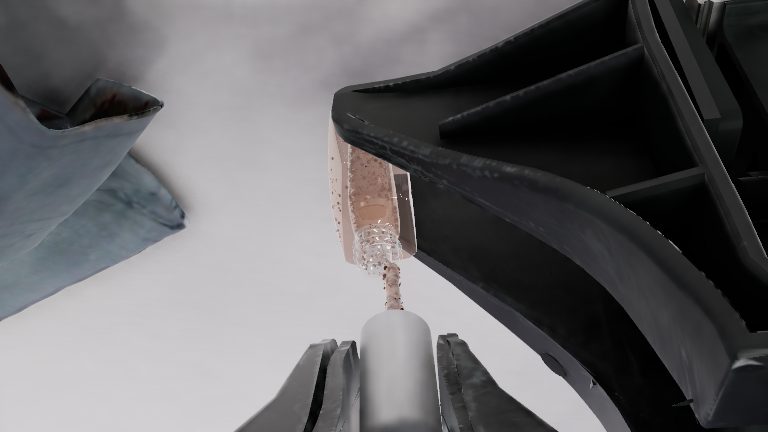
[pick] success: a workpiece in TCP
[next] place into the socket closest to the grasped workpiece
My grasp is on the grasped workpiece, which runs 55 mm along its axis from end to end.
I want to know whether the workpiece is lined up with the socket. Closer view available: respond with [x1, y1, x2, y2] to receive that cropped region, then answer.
[270, 190, 490, 410]
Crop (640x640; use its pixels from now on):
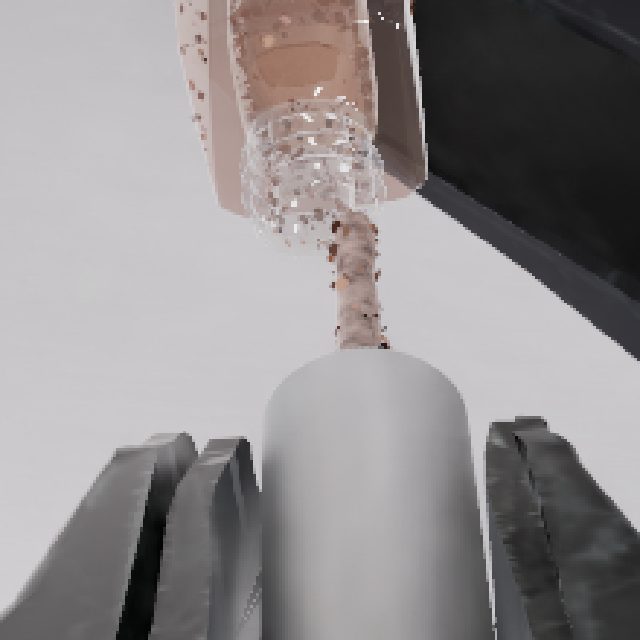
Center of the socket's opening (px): (315, 221)
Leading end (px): (352, 226)
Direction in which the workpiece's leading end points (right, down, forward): [-0.03, -0.52, 0.85]
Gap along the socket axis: 3 mm
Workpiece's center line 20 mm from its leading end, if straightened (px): (366, 434)
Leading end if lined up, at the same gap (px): (317, 249)
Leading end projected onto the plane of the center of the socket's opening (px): (350, 199)

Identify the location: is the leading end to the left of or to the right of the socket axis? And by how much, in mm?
3 mm right

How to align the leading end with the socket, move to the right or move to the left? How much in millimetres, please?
3 mm left

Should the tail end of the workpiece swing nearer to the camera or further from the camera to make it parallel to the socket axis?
Further

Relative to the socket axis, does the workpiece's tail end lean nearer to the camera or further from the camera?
Nearer

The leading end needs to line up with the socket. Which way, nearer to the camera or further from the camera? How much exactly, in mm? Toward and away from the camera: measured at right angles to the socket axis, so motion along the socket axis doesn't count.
3 mm further

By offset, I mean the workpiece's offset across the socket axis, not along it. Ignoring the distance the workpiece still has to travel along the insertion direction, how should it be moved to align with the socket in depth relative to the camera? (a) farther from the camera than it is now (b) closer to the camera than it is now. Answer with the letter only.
a
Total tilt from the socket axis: 15°
